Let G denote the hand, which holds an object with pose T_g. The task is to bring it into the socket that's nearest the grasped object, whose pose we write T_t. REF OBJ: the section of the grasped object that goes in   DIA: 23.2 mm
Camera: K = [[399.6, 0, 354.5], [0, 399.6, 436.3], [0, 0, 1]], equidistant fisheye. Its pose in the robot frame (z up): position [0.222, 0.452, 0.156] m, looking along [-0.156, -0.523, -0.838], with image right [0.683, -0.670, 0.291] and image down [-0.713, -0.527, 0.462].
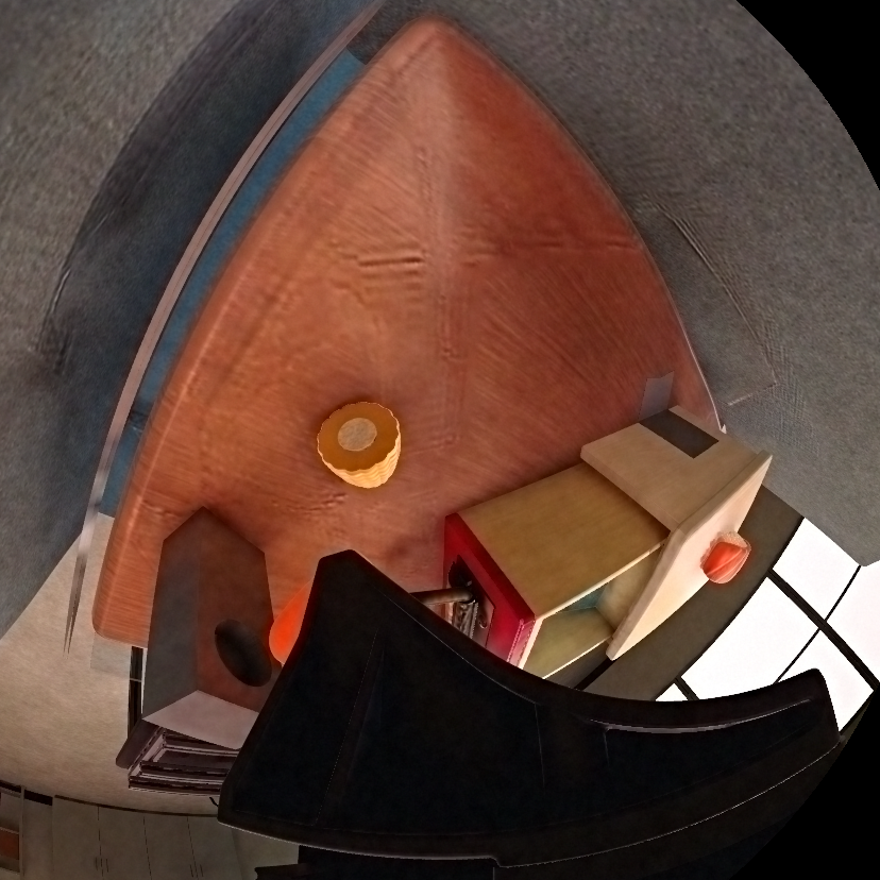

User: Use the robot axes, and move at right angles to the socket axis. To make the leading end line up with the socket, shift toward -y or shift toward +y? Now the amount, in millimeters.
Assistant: +y, 3.3 mm
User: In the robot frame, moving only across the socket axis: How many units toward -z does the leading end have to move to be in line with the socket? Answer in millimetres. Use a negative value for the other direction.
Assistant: 4.7
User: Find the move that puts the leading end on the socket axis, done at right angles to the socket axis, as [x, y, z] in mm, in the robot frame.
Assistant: [0.5, 3.3, -4.7]
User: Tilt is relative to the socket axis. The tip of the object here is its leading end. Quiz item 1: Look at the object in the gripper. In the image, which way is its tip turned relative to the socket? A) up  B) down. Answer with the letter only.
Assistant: A
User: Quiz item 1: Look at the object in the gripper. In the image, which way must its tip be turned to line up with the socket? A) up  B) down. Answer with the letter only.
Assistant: B
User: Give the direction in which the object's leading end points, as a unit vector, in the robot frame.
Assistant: [-0.98, 0.19, -0.05]
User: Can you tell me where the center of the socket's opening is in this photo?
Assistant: (244, 652)
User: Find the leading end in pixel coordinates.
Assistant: (275, 651)
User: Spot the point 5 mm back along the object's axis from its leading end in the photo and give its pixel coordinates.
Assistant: (285, 646)
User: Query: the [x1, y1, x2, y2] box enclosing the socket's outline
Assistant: [214, 618, 271, 686]
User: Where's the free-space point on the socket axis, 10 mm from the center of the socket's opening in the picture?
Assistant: (263, 640)
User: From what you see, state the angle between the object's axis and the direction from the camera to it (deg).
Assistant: 58°
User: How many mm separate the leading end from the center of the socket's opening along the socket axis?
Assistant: 11.7 mm
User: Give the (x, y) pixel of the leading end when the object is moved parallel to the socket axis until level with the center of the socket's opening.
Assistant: (252, 665)
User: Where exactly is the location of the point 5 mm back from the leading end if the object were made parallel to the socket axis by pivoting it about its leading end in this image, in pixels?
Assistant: (285, 645)
